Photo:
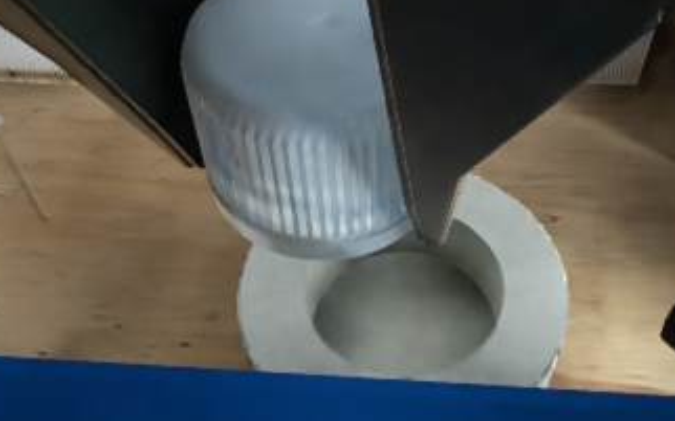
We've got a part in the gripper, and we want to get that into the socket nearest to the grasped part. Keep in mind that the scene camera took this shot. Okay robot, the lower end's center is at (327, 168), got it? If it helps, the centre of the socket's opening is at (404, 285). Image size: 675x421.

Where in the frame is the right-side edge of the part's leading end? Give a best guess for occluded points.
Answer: (440, 164)
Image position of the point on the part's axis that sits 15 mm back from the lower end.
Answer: (319, 88)
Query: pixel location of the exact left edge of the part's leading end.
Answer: (211, 172)
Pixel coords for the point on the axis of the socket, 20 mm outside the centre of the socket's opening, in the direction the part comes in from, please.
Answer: (405, 213)
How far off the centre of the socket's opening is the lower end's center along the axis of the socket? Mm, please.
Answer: 28.7 mm
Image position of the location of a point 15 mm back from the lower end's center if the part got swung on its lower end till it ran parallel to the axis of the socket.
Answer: (318, 89)
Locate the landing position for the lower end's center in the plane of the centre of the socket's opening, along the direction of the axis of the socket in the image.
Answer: (339, 278)
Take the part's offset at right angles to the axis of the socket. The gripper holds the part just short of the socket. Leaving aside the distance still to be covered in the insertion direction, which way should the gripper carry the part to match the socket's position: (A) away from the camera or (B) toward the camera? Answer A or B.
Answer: B
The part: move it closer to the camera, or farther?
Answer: Closer
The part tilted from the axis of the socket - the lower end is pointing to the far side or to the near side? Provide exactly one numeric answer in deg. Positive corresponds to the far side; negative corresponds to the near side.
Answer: -1
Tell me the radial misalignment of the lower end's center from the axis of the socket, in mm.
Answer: 11.1 mm
